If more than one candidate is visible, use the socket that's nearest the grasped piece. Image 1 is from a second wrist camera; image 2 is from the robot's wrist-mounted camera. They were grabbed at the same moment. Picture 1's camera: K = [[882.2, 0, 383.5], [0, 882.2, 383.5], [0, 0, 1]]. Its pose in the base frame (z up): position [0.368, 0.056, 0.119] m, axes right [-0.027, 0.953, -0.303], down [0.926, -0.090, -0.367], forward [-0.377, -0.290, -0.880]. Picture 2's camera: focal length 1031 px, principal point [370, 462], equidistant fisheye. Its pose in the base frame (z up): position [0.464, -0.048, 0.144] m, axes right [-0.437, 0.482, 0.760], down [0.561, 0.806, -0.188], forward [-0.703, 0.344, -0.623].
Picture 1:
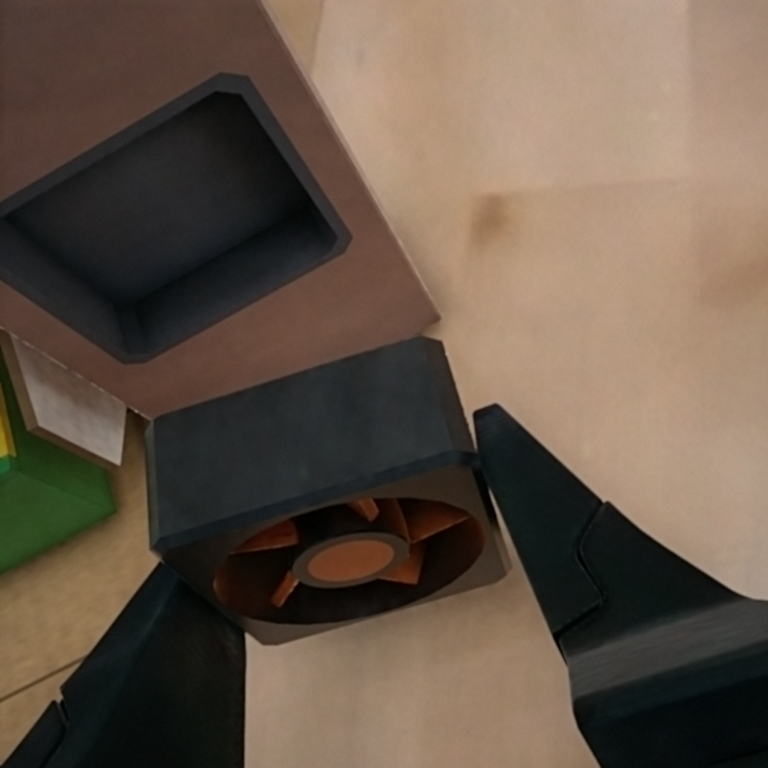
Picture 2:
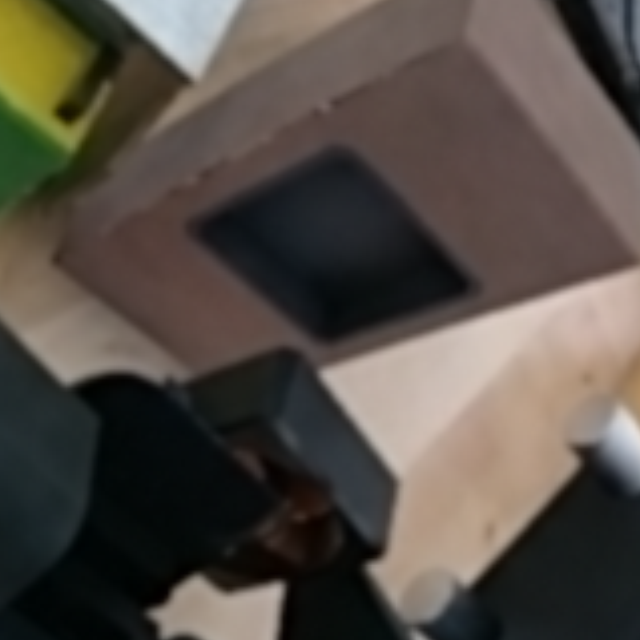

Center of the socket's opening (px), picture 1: [176, 242]
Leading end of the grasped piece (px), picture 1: [329, 446]
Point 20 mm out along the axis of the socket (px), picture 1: [211, 340]
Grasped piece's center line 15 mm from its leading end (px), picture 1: [346, 535]
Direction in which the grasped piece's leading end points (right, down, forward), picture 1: [-0.20, -0.79, 0.58]
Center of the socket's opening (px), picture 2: [331, 257]
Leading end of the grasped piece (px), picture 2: [265, 442]
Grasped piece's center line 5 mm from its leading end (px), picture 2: [260, 460]
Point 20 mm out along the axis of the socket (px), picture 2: [309, 332]
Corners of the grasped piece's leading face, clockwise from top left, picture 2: [124, 400], [295, 336], [408, 484], [242, 528]
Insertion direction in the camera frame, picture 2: [0.20, -0.85, 0.50]
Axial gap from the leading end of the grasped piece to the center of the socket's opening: 38.1 mm
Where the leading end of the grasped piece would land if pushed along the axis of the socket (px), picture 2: [309, 296]
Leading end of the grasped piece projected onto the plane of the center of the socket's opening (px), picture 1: [252, 259]
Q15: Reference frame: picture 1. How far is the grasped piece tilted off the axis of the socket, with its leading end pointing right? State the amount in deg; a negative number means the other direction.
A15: 9.9
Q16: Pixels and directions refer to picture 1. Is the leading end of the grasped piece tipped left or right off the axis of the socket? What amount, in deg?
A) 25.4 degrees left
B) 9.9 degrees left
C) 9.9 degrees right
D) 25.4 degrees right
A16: C
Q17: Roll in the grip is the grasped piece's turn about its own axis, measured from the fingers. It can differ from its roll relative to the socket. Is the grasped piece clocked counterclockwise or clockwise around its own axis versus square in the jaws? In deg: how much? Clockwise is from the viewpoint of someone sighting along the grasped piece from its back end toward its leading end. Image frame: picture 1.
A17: 9.7 degrees clockwise
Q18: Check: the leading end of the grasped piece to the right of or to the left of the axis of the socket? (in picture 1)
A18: Right
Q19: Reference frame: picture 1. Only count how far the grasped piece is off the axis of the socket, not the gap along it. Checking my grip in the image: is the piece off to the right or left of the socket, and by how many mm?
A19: Right, 10.6 mm
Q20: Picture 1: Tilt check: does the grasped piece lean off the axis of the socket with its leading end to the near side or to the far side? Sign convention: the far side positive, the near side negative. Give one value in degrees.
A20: 7.0
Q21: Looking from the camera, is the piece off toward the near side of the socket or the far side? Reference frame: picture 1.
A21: Far side
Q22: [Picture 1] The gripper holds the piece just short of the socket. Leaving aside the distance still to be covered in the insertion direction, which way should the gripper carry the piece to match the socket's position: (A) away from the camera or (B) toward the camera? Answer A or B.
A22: B
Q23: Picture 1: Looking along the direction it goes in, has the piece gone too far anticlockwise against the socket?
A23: No
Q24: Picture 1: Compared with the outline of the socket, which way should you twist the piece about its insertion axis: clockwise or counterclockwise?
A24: Twist it counterclockwise.
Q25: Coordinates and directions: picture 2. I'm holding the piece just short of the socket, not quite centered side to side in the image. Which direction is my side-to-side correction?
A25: Rightward.
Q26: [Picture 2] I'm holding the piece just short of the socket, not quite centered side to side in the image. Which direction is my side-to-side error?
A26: Leftward.
